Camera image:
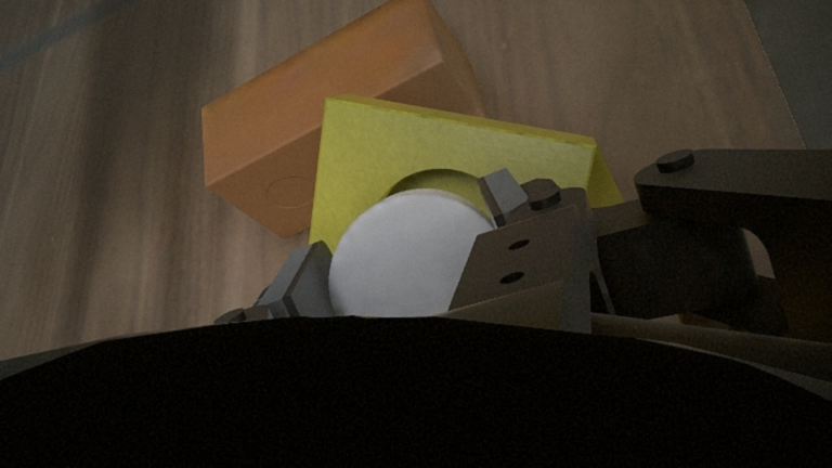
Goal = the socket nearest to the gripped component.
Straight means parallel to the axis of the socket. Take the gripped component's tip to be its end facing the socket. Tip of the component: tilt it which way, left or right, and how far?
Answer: 8.0° to the right

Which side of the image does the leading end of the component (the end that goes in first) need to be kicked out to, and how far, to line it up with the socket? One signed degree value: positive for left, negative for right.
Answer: -8.0°

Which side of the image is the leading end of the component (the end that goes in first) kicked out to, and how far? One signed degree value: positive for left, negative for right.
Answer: 8.0°

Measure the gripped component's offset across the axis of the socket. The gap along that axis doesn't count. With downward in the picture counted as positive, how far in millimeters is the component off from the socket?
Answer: -4.0 mm

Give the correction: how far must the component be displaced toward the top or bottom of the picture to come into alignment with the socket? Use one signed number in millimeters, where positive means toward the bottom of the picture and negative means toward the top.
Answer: +4.0 mm

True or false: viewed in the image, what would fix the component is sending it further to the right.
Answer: False

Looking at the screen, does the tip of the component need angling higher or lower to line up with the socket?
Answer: Higher

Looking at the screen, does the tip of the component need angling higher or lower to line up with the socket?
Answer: Higher

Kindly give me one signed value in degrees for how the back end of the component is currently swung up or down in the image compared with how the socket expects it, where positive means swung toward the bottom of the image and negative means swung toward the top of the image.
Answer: -7.7°
